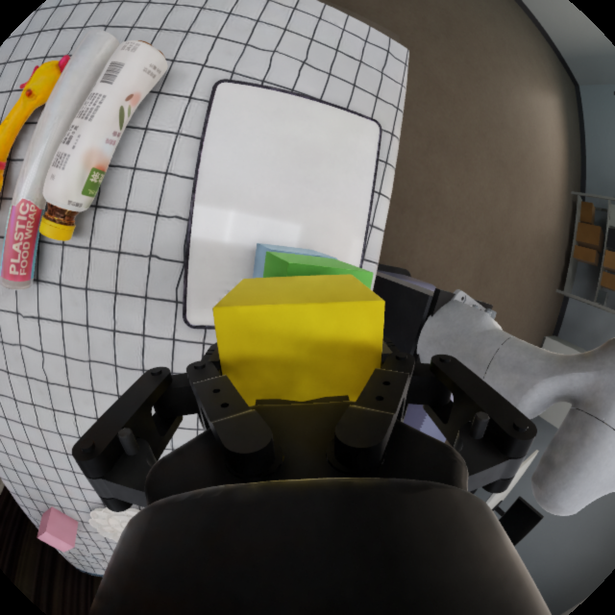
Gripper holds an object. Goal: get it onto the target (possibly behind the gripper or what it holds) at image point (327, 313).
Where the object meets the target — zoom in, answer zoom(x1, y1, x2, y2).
zoom(140, 150, 460, 470)
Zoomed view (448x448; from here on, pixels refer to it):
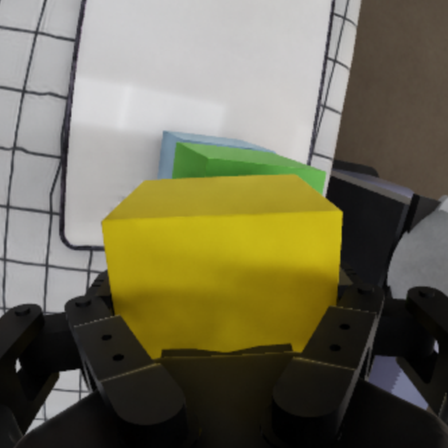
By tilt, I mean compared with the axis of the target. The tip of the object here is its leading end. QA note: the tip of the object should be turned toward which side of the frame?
Left
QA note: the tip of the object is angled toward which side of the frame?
Right
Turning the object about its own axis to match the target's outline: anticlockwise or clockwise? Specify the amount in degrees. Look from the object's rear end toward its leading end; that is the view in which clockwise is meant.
clockwise, 10 degrees
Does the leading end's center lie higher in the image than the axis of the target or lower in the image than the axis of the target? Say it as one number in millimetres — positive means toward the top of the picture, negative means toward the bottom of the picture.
-1.0
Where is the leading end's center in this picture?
(222, 249)
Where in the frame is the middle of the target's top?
(261, 228)
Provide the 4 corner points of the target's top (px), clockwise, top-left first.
(207, 157), (328, 170), (304, 284), (190, 289)
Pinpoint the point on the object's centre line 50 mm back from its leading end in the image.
(225, 296)
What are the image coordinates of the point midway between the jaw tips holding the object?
(223, 276)
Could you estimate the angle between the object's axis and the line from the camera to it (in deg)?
20 degrees
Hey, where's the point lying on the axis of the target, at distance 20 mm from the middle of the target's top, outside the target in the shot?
(278, 241)
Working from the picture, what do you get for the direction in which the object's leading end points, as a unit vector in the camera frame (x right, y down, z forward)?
[-0.04, -0.27, 0.96]
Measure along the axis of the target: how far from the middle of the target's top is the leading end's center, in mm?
17.3 mm
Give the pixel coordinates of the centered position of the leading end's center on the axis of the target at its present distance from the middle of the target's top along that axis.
(276, 239)
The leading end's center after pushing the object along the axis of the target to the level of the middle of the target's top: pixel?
(211, 237)
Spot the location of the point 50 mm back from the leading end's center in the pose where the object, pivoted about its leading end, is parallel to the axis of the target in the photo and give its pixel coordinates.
(268, 298)
